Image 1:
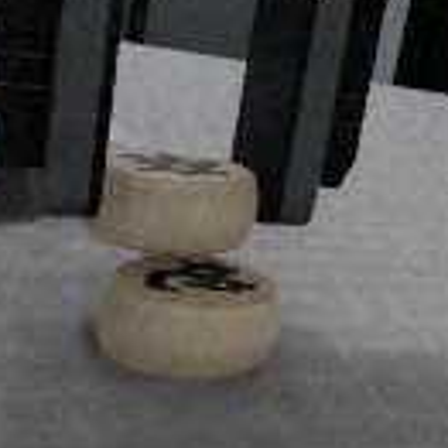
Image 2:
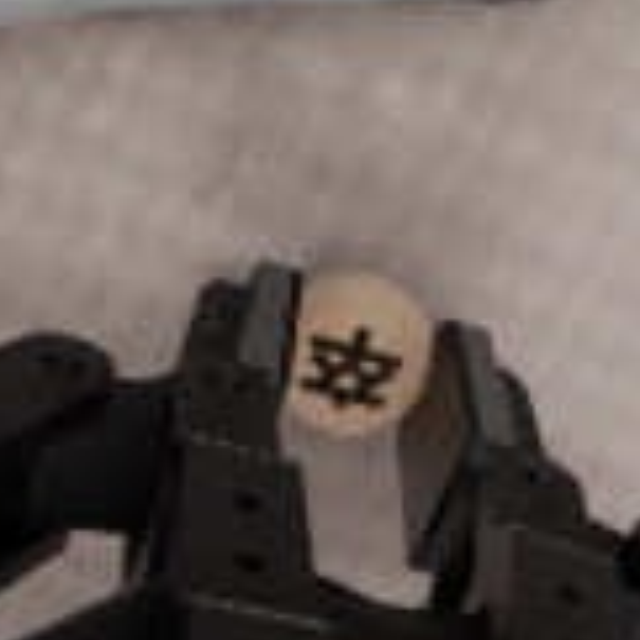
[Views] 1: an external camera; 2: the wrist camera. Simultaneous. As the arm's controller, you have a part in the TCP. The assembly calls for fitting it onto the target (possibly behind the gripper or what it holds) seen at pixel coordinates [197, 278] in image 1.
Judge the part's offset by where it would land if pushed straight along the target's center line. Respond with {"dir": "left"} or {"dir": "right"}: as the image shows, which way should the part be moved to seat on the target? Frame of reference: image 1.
{"dir": "right"}

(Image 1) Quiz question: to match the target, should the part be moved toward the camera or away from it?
Toward it
